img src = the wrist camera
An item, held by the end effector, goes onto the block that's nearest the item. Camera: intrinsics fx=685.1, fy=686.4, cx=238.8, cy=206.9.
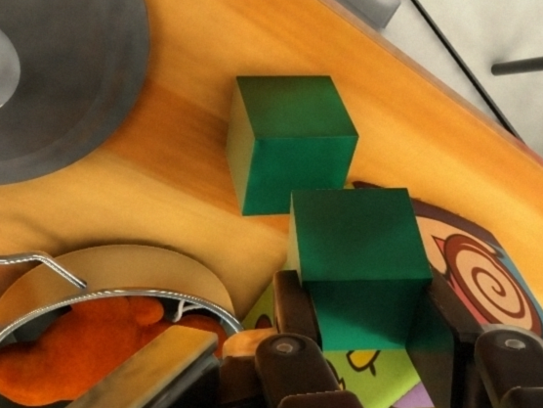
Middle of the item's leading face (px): [343, 226]
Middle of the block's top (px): [298, 178]
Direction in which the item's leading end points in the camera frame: [-0.03, -0.72, 0.70]
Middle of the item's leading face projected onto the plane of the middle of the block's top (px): [325, 180]
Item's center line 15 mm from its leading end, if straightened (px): [361, 269]
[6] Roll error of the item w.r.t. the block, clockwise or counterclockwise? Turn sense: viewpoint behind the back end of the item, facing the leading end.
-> Counterclockwise
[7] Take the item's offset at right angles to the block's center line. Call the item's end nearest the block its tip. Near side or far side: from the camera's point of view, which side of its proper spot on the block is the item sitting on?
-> Far side
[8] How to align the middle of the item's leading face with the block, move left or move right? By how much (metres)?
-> 0.0067 m left
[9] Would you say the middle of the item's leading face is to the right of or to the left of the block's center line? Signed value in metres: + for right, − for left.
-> 0.0067
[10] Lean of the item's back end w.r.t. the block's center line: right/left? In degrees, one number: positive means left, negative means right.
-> 9
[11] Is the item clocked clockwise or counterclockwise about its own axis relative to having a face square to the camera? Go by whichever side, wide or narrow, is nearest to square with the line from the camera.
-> Clockwise
